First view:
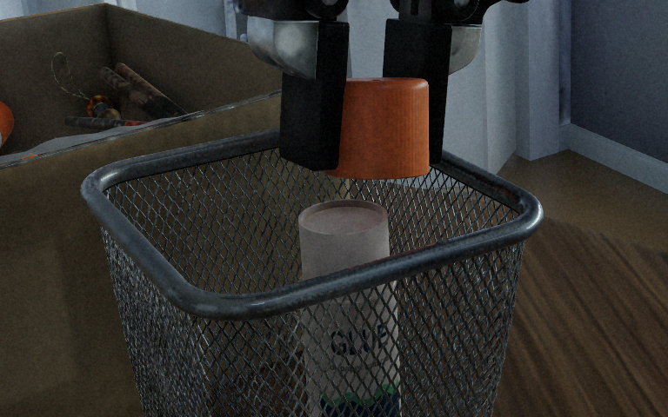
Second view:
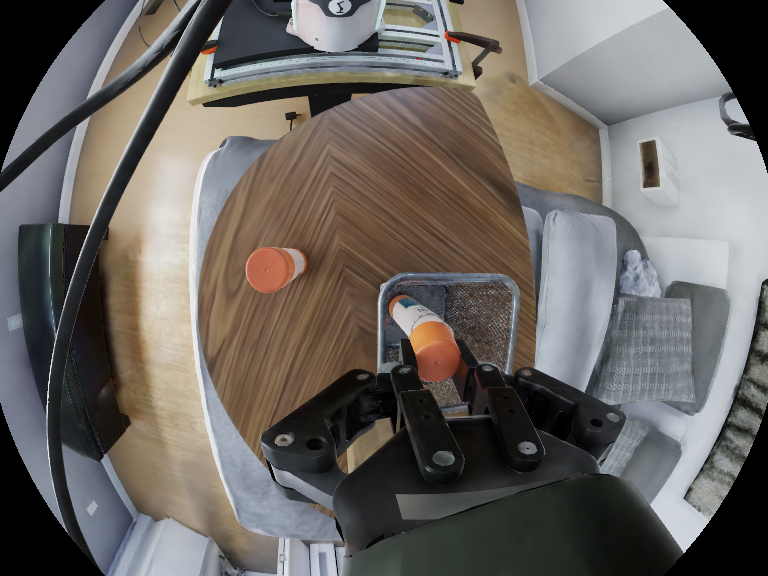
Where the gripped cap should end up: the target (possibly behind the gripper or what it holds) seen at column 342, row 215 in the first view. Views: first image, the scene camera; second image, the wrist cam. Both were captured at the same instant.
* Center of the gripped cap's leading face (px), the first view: (376, 172)
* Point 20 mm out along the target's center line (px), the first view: (338, 145)
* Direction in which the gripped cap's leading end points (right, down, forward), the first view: [0.01, 0.99, 0.17]
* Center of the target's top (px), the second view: (437, 339)
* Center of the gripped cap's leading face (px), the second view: (430, 341)
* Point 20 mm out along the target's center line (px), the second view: (449, 349)
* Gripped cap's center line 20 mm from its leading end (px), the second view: (436, 358)
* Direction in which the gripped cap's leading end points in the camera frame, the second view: [-0.01, -0.31, 0.95]
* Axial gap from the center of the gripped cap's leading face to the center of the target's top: 11.1 mm
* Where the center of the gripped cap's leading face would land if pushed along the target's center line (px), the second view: (424, 336)
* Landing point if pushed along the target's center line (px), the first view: (378, 210)
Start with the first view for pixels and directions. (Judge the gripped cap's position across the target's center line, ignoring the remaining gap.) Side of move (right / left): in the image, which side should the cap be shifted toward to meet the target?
Left
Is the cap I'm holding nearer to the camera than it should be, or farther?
It's farther than it should be.
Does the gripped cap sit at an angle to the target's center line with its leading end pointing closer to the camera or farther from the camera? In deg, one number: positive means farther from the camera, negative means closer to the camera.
-13.9
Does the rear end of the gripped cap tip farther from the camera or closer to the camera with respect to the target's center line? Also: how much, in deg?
Farther, 13.9°
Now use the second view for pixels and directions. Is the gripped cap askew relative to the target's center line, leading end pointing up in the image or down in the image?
Up
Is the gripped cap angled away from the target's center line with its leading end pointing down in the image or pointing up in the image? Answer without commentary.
Up
